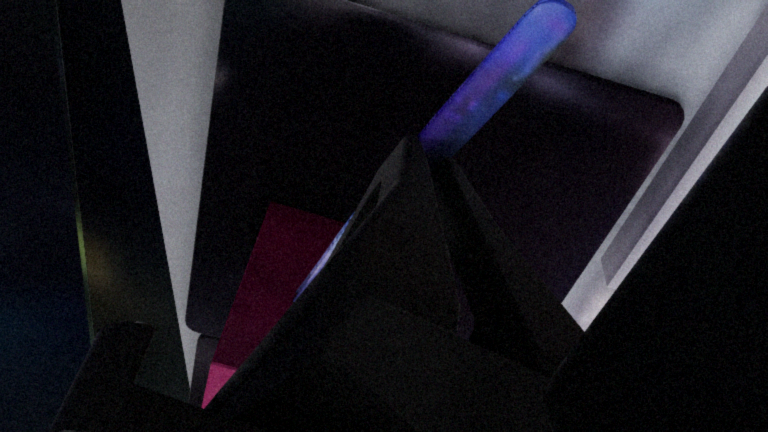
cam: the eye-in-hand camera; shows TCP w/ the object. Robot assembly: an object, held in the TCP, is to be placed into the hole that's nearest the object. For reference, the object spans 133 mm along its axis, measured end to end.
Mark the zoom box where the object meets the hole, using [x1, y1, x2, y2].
[230, 210, 370, 350]
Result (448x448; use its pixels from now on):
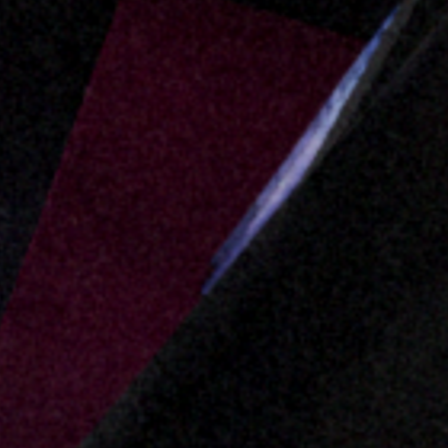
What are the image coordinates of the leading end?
(209, 276)
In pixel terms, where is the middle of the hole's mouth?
(232, 282)
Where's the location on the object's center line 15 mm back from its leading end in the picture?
(269, 212)
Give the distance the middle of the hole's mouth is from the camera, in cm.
23.1 cm
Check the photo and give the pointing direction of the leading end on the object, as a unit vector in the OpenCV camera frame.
[-0.49, 0.51, 0.71]
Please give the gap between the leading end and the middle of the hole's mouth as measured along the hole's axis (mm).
2.4
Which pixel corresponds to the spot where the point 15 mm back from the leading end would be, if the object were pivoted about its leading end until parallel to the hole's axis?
(240, 180)
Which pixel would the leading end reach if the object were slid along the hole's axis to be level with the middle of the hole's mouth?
(204, 291)
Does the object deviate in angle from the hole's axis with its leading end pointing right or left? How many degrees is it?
14° left
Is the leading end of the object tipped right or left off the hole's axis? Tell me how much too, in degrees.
14° left
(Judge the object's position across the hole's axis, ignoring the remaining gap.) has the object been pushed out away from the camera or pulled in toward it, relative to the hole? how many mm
pulled in toward the camera, 2.3 mm
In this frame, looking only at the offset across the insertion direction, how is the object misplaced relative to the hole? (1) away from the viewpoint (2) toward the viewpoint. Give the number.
2
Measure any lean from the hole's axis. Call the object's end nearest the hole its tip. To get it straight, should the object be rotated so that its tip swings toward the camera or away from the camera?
Toward the camera
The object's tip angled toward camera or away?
away
